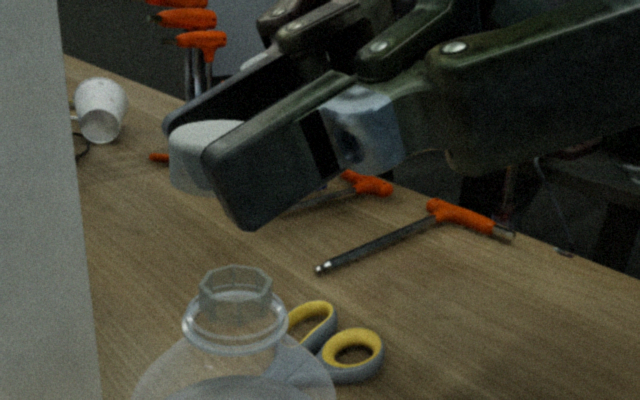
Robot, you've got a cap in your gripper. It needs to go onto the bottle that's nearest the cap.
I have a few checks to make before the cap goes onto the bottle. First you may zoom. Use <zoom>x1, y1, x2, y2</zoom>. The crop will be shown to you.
<zoom>90, 90, 360, 360</zoom>
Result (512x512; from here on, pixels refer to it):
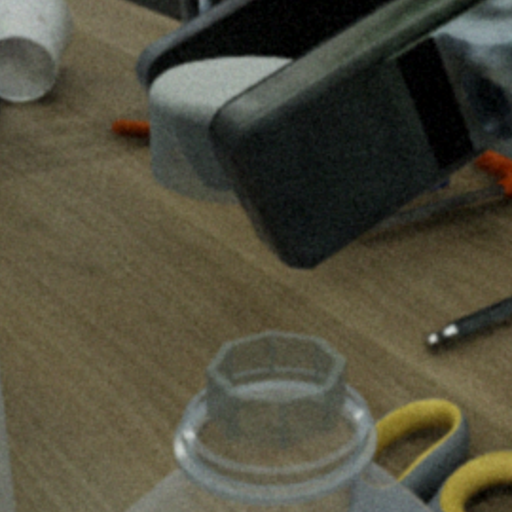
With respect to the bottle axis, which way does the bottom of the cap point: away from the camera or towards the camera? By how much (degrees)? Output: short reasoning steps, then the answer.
If it were straight, the cap would be seen about 69° from end-on
It's seen about 69° from end-on
Its top leans 69 - 69 = 0°
Answer: 0°
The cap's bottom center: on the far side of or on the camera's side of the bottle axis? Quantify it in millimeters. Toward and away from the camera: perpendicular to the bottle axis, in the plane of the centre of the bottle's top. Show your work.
Bottom at (253, 166), bottle at (277, 364)
Gap along the axis ≈ 32.6 mm
Pushed straight on, it lands at (254, 383)
Its miss has a component of 18.3 px towards the camera
Scale that way ≈ 3.74 px/mm
Offset = 18.3 / 3.74 = 4.9 mm
Answer: 4.9 mm to the camera's side
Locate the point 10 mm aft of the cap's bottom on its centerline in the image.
(252, 91)
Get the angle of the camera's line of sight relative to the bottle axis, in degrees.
59
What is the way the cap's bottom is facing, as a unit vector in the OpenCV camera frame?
[-0.06, 0.92, 0.40]
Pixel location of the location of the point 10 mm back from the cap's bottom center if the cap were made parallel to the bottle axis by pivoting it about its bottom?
(253, 91)
